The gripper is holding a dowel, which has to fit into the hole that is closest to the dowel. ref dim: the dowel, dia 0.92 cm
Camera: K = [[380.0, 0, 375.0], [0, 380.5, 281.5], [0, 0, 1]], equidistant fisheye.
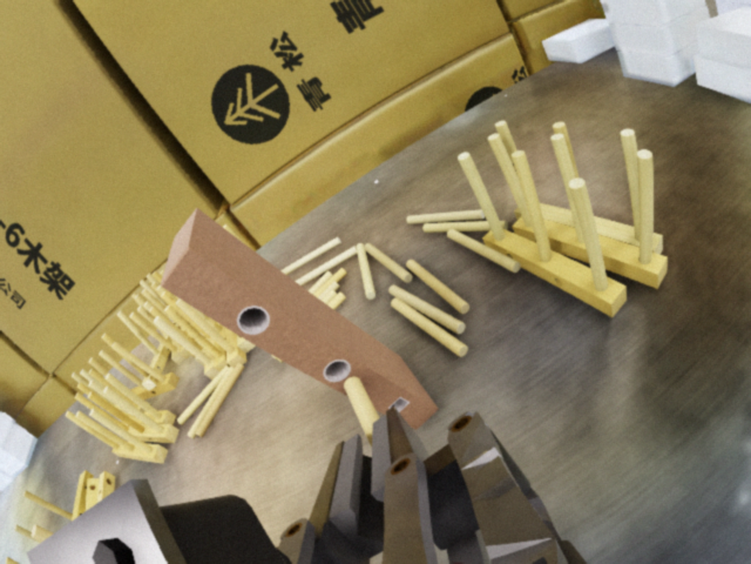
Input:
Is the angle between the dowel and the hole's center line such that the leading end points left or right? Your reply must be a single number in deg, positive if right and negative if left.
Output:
1
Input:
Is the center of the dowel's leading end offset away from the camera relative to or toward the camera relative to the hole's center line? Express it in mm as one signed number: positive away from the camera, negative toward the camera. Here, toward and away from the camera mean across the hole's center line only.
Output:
9.3
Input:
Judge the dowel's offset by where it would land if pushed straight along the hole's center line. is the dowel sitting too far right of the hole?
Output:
yes
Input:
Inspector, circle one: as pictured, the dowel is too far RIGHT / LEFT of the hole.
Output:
Right
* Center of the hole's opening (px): (337, 371)
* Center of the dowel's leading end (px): (352, 383)
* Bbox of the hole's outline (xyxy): [325, 361, 348, 380]
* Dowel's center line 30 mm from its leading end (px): (371, 422)
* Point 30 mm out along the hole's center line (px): (356, 410)
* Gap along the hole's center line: 3.5 mm
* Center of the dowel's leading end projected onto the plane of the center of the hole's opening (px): (349, 378)
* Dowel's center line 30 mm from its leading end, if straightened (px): (372, 422)
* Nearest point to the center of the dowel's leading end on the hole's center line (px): (339, 375)
